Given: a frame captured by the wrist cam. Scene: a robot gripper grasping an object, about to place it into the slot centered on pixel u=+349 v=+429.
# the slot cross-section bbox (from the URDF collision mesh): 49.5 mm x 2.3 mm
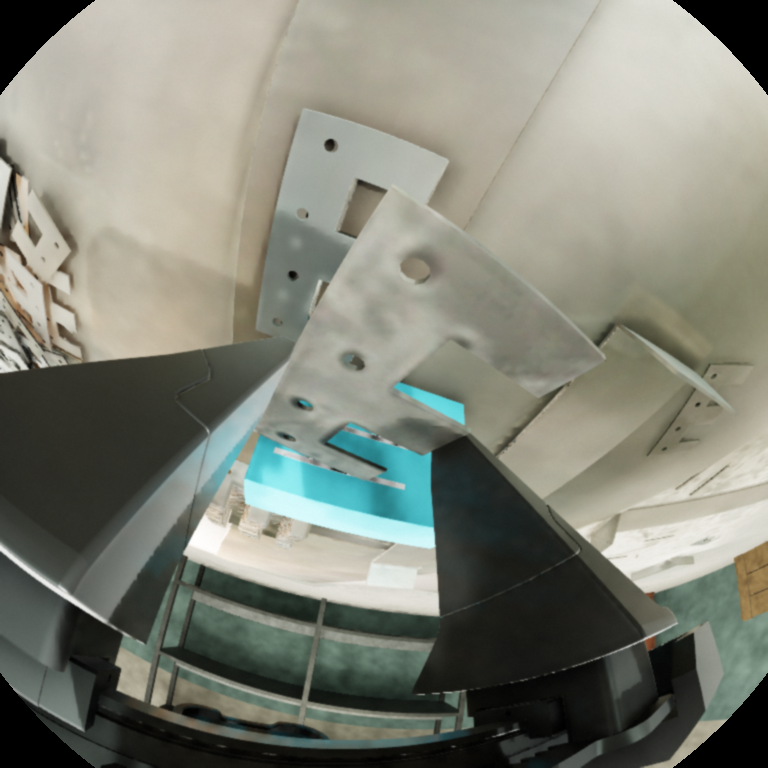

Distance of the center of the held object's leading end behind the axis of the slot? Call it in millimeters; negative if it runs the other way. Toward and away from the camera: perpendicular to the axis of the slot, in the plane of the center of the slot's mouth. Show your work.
Leading end at (310, 456), slot at (349, 429)
Gap along the axis ≈ 9.1 mm
Pushed straight in, it lands at (307, 465)
Its miss has a component of 50.8 px toward the viewer
Scale that way ≈ 2.02 px/mm
Offset = 50.8 / 2.02 = 25.1 mm
Answer: -25.1

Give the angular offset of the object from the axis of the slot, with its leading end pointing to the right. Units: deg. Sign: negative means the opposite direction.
-11

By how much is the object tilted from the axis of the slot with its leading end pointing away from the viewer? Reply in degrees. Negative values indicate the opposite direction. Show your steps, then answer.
Leading end at (310, 456)
50 mm back along its center line: (369, 408)
If it were straight, that would be at (344, 378)
The difference has a component of 12.4 px toward the viewer
At about 2.95 px/mm, that's 12.4 / 2.95 = 4.2 mm
Its rear end leans asin(4.2 / 50) = 5° that way, so its leading end points away from the viewer
Answer: 5

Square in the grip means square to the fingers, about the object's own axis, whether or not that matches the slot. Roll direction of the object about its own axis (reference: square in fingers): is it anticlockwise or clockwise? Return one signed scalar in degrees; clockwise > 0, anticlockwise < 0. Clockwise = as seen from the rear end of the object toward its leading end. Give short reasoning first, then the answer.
Across its leading end, its midline runs from (253, 429) to (365, 479)
Square in the fingers, that would run from (253, 430) to (365, 478)
So it's rolled about 1° clockwise
Answer: 1

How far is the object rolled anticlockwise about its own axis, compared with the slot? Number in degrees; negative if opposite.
-3

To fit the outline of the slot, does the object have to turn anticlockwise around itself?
Yes

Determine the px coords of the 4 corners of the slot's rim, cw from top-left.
(297, 411), (400, 442), (399, 447), (296, 415)

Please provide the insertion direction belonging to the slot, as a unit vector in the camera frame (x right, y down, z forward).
[-0.35, 0.59, 0.73]

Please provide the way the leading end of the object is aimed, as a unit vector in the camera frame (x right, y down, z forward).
[-0.49, 0.43, 0.76]
